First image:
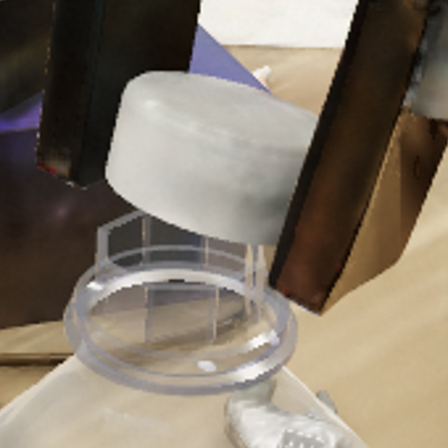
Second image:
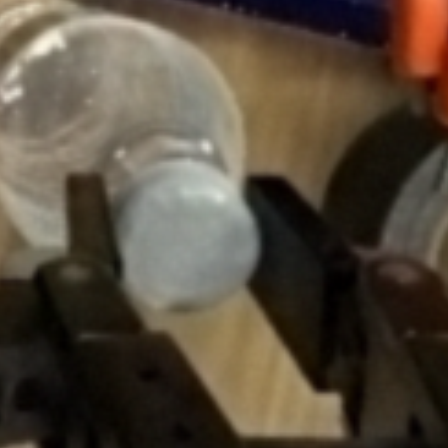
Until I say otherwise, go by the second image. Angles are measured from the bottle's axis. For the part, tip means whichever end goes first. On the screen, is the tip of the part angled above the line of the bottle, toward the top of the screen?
Yes
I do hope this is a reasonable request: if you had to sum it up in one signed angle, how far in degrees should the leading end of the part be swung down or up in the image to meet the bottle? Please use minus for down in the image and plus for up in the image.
-14°
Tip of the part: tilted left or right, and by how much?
Right by 6°
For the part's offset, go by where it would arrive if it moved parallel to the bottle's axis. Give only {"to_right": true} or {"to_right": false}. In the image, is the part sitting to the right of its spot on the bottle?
{"to_right": false}
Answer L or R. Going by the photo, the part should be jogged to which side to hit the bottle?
R
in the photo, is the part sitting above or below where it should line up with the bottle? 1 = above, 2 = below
2
